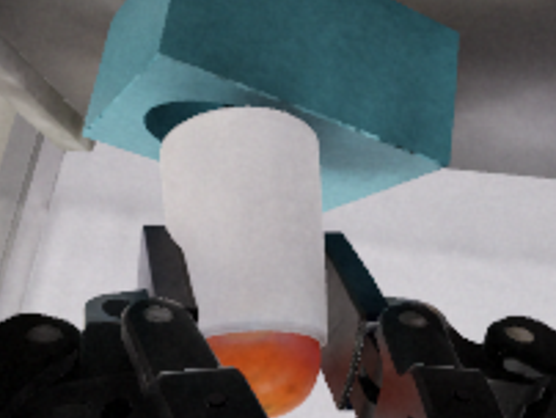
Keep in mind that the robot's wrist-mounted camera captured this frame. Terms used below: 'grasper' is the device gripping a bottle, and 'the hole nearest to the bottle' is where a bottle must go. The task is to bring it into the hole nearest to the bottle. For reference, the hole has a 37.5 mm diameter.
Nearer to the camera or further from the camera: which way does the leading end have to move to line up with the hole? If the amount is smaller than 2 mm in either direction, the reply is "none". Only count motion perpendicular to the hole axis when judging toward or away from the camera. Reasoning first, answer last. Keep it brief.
Leading end at [239, 145], hole at [221, 136]
Gap along the axis ≈ 5.9 mm
Pushed straight in, it lands at [243, 121]
Its miss has a component of 19.3 px nearer to the camera
Scale that way ≈ 1.66 px/mm
Offset = 19.3 / 1.66 = 11.6 mm
Answer: further
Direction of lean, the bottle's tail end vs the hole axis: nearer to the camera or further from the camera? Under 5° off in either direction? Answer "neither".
nearer
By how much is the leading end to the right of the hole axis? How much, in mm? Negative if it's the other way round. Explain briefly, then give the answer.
Leading end at [239, 145], hole at [221, 136]
Gap along the axis ≈ 5.9 mm
Pushed straight in, it lands at [243, 121]
Its miss has a component of 18.7 px to the right
Scale that way ≈ 4.4 px/mm
Offset = 18.7 / 4.4 = 4.2 mm
Answer: 4.2
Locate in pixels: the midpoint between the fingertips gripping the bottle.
[235, 269]
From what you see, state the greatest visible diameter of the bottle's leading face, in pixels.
157
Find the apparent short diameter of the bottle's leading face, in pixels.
77
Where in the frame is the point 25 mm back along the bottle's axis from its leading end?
[245, 252]
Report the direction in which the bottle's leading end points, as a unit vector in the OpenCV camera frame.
[0.03, -0.90, 0.44]
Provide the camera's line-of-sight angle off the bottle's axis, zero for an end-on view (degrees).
61
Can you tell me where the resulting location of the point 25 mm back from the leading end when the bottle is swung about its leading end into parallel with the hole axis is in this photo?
[216, 255]
